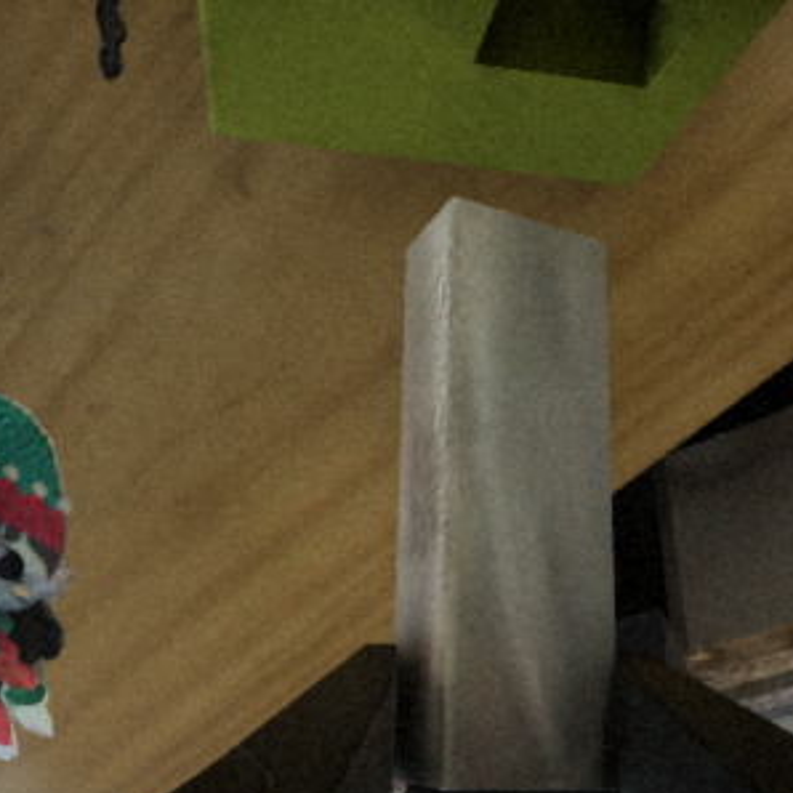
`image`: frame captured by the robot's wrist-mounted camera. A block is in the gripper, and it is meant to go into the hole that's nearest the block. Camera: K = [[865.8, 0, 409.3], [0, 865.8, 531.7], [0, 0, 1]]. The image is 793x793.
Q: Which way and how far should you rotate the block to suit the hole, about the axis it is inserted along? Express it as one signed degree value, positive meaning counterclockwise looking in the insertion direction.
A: +14°
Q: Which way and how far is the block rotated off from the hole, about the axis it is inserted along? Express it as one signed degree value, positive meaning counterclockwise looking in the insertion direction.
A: -14°
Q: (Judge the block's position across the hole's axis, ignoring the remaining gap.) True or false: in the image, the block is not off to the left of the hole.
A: False
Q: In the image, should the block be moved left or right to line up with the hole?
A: Right
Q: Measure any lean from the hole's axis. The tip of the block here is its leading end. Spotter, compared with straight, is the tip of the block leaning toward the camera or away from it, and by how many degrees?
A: Away from the camera, 6°
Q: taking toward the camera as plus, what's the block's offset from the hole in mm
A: -5.7 mm
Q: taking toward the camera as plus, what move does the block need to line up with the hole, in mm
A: +5.7 mm
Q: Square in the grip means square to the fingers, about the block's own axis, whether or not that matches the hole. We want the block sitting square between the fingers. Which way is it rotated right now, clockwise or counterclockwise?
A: Right now it's rotated clockwise, by 25°.
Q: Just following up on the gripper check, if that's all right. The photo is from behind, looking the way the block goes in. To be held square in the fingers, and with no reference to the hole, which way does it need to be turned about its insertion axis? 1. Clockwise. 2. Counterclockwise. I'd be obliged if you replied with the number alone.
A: 2
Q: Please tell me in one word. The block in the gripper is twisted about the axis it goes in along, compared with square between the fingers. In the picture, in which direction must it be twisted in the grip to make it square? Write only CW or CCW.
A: CCW
